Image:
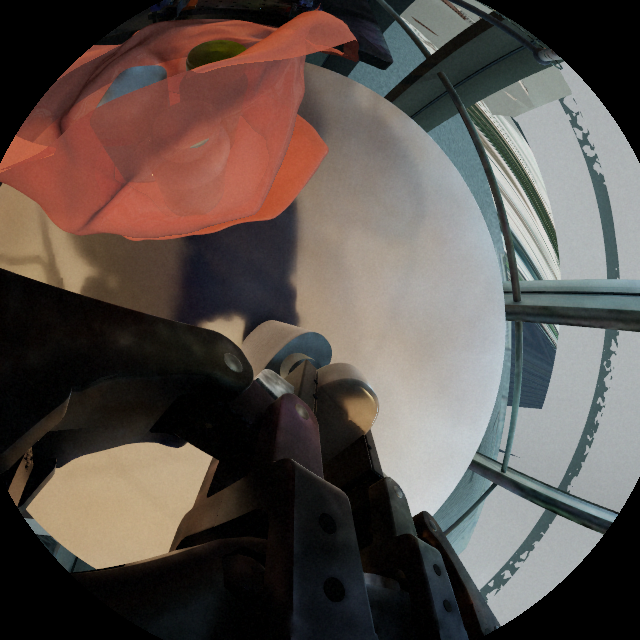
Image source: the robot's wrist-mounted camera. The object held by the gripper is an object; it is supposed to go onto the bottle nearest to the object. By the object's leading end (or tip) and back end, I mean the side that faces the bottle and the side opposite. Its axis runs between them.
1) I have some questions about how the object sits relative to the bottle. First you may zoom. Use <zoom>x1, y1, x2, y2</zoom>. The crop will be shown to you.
<zoom>230, 320, 390, 480</zoom>
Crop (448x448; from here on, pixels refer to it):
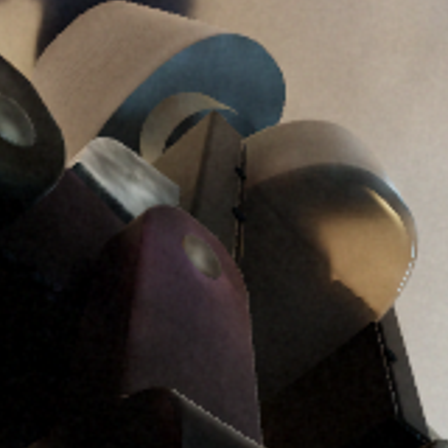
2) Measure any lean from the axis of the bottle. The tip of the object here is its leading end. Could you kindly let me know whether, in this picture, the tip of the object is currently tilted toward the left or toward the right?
The tip is tilted toward the right.
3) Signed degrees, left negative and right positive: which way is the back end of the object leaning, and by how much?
-22°
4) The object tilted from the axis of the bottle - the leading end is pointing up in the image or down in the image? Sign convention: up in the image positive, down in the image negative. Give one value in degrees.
+1
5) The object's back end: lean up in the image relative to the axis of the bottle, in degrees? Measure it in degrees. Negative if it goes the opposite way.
-1
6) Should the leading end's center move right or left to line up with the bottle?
left
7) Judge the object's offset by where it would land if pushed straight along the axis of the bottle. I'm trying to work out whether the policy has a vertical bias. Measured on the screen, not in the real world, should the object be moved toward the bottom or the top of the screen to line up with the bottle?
Top
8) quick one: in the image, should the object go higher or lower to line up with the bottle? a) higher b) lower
a
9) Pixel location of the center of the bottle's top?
x=213, y=160
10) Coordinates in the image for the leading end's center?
x=252, y=240
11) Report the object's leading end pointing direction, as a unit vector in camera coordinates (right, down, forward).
[-0.03, -0.09, 1.00]
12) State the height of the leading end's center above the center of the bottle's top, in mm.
13.8
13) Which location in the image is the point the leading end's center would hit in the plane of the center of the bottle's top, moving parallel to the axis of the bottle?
x=219, y=210
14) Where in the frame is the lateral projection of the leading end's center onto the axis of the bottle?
x=245, y=186
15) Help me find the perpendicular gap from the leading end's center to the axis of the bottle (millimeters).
9.2
